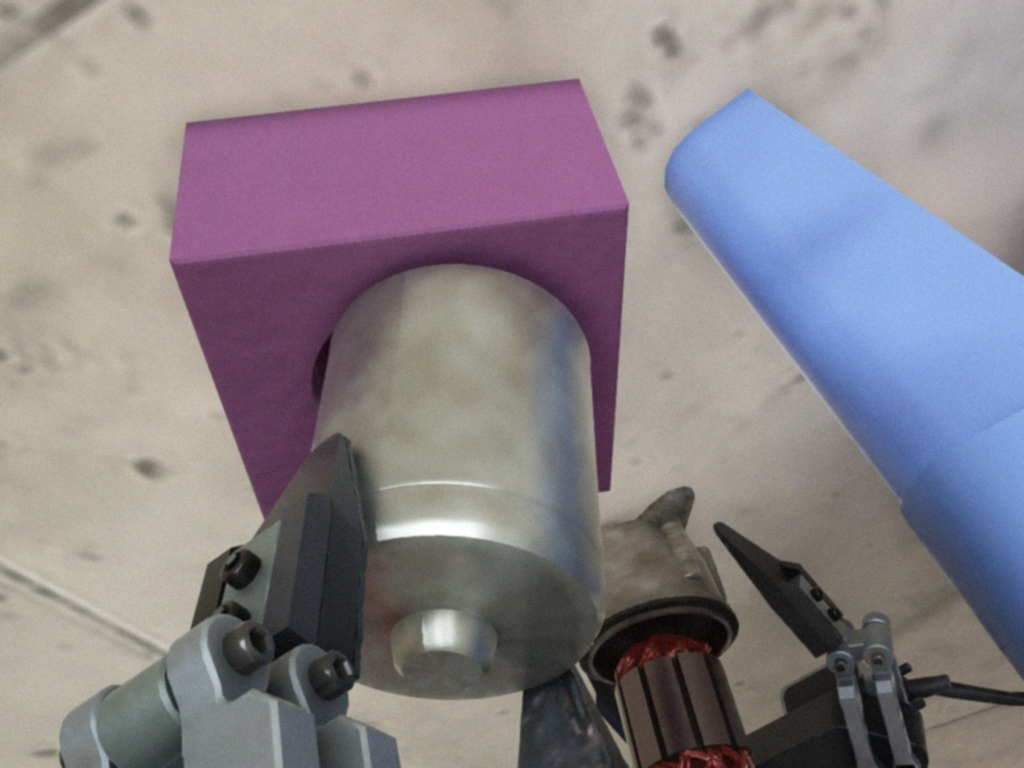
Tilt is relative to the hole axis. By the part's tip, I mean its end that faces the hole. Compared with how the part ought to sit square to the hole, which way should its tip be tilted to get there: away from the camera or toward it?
Toward it
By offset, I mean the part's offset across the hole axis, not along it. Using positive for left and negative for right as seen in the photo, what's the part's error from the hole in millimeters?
-4.3 mm
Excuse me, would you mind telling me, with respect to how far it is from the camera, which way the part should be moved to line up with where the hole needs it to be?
Farther from the camera
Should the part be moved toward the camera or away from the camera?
away from the camera
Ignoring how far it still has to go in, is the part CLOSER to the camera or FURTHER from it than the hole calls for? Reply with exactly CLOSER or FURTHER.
CLOSER
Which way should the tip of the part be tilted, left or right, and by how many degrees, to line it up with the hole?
Left, 9 degrees
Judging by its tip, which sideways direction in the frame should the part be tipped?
Left
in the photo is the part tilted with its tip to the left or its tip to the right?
right
